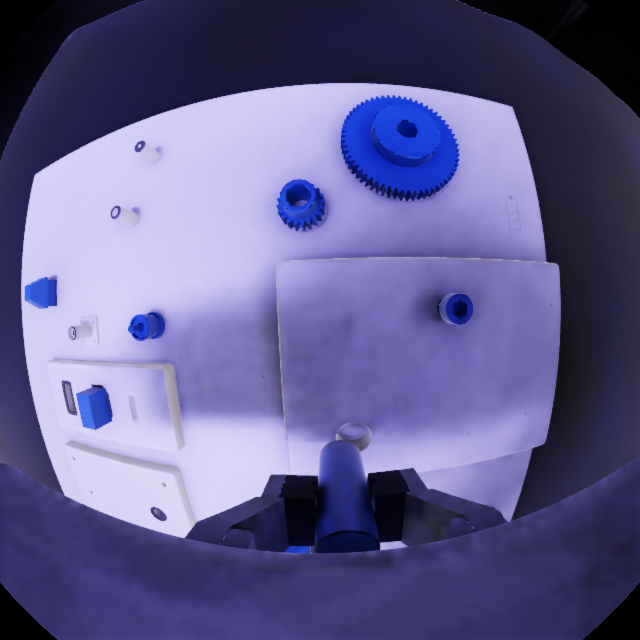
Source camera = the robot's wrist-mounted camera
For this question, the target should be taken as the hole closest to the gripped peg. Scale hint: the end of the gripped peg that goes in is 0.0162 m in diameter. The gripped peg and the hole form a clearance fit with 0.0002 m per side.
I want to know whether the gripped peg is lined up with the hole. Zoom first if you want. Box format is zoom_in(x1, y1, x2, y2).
zoom_in(240, 370, 440, 570)
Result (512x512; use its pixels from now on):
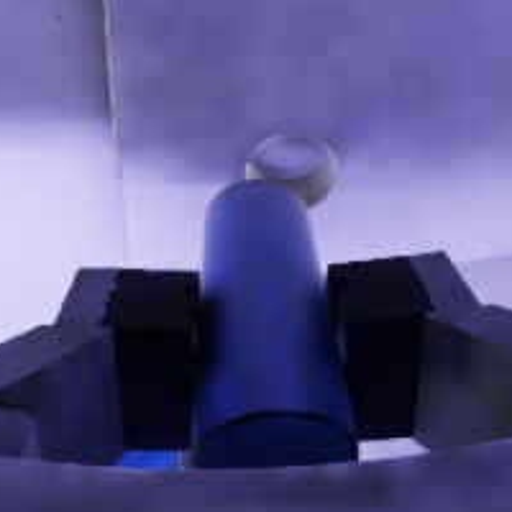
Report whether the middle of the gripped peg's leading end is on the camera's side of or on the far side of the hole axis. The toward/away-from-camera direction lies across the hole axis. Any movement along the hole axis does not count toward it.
camera's side
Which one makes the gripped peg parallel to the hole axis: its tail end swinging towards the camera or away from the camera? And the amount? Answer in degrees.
0 degrees
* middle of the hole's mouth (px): (291, 173)
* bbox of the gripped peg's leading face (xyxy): [203, 177, 309, 265]
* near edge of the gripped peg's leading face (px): (251, 177)
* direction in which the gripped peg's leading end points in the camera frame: [0.03, -0.05, 1.00]
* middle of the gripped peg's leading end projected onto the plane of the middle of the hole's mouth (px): (253, 160)
